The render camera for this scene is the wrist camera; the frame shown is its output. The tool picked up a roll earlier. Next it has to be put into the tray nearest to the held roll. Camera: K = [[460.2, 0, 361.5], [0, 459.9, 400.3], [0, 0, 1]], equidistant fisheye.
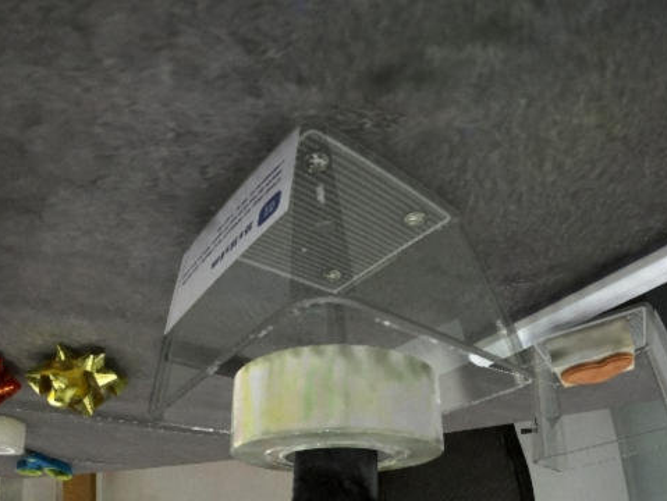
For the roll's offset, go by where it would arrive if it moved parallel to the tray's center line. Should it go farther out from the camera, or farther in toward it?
Farther out from the camera, 30.2 mm.

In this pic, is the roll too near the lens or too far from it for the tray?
Too near

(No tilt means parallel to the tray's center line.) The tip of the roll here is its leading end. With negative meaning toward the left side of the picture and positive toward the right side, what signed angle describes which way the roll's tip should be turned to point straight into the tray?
-4°
